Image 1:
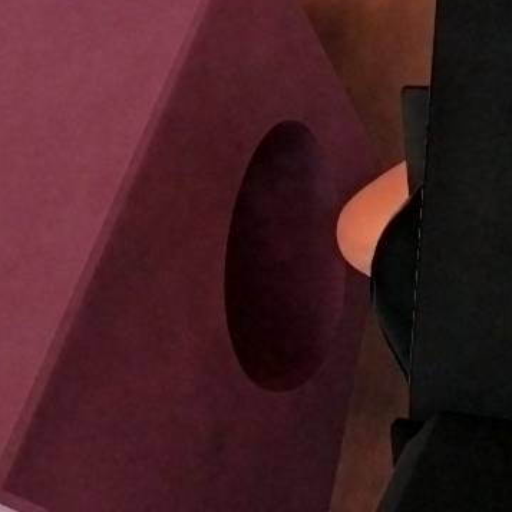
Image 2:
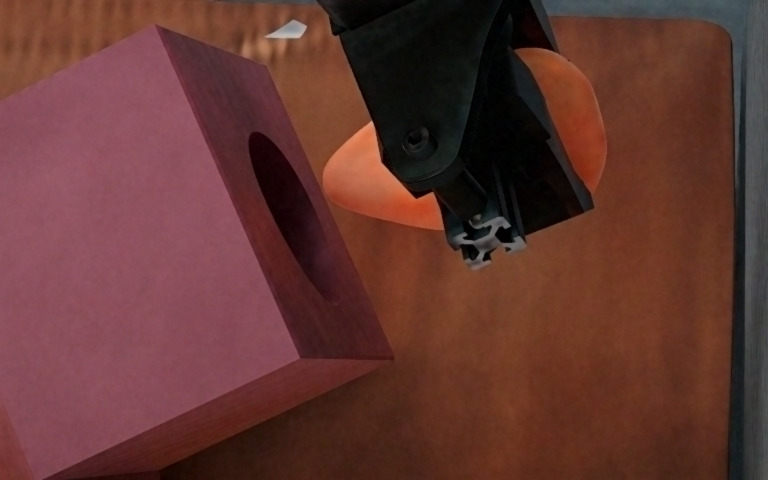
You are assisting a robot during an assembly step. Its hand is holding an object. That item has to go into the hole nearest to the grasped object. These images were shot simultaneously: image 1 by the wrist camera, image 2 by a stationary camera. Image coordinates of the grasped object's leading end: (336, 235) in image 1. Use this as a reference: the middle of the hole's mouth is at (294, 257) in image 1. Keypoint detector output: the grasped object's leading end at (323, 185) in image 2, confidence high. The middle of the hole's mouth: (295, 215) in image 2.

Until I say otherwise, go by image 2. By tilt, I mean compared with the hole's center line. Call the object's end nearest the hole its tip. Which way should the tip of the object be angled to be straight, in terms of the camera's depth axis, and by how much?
Away from the camera, 10°
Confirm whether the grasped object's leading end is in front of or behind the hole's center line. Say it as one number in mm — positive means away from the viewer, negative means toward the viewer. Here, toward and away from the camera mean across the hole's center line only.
+2
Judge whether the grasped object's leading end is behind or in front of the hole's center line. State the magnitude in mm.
Behind, 2 mm
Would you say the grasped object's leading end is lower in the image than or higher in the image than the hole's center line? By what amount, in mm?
Higher, 3 mm
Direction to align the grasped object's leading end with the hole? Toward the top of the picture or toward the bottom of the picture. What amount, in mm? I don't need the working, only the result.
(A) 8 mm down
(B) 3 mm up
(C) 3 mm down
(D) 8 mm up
C
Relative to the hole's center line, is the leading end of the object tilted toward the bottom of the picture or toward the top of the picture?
Up
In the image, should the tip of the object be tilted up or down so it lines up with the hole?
down
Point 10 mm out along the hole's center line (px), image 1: (365, 257)
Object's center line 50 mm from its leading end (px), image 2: (587, 121)
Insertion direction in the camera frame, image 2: [-0.89, 0.42, 0.19]
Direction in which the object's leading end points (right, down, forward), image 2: [-0.97, 0.24, 0.02]
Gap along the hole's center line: 7 mm
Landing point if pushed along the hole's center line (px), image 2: (291, 201)
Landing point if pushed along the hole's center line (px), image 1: (288, 235)
